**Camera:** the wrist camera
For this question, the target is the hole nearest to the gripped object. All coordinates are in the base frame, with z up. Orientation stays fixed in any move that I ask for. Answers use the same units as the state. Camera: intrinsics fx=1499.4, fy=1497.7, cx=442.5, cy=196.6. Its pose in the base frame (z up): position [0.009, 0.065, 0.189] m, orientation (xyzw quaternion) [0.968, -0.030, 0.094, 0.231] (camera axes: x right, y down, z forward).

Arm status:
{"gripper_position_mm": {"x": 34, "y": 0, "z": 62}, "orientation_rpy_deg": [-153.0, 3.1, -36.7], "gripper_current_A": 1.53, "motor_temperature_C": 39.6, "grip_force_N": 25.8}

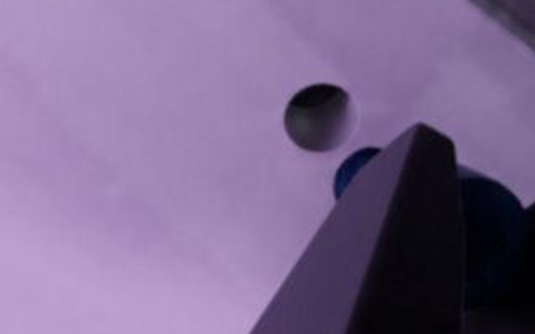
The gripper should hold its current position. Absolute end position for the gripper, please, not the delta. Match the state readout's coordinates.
{"x": 34, "y": 0, "z": 62}
